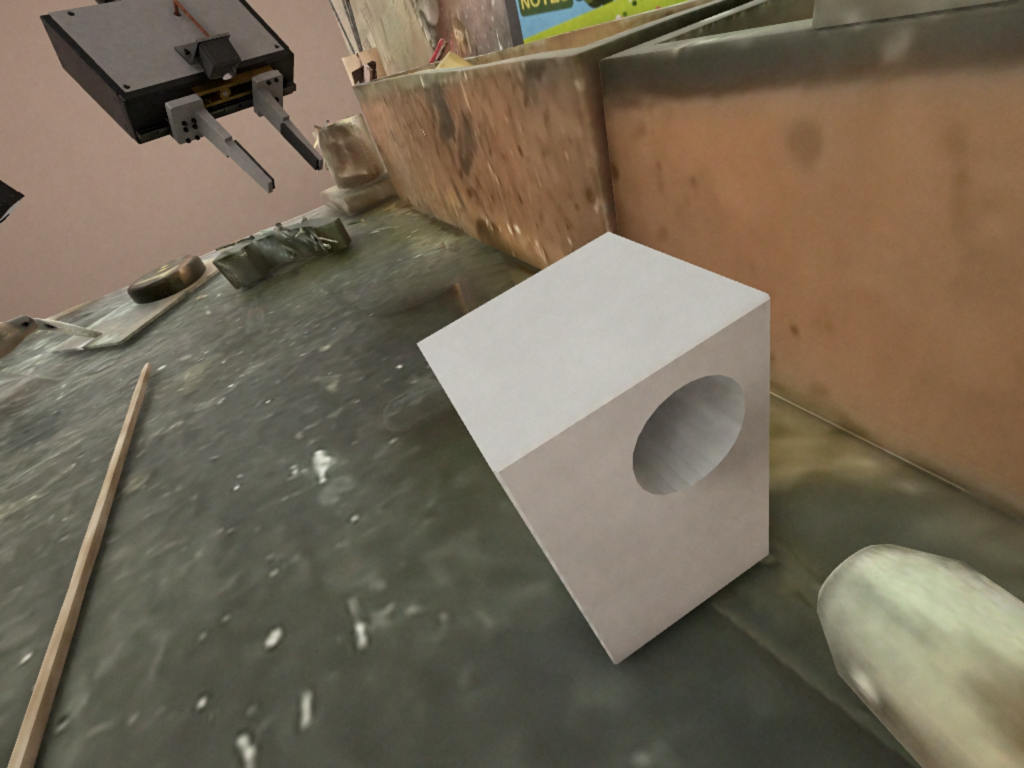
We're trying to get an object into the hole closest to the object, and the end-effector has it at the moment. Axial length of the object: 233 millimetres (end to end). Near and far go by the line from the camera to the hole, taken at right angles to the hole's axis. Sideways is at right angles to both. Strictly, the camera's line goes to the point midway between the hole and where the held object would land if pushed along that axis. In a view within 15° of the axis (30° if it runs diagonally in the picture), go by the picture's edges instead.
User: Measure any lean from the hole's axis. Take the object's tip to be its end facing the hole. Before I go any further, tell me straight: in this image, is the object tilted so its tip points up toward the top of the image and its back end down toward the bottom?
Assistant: Yes
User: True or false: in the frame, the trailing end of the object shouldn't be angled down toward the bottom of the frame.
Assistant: True
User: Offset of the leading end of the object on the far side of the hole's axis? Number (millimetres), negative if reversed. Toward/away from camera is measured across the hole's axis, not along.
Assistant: 3.4
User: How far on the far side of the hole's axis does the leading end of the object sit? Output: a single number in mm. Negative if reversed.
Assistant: 3.4
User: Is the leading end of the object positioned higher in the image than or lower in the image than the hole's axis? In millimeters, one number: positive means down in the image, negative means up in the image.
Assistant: 0.9
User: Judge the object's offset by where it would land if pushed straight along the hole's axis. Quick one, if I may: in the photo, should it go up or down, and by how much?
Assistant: Up, 0.9 mm
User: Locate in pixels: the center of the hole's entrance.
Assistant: (690, 438)
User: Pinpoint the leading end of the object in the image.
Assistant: (847, 575)
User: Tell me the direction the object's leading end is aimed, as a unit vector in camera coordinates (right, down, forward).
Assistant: [-0.39, -0.50, 0.77]
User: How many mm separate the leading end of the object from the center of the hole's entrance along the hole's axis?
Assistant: 26.0 mm
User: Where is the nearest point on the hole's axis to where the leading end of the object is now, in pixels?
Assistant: (846, 564)
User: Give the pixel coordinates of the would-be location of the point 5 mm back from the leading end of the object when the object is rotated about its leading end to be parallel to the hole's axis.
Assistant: (889, 610)
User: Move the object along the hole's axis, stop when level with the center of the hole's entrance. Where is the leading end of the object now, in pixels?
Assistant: (695, 450)
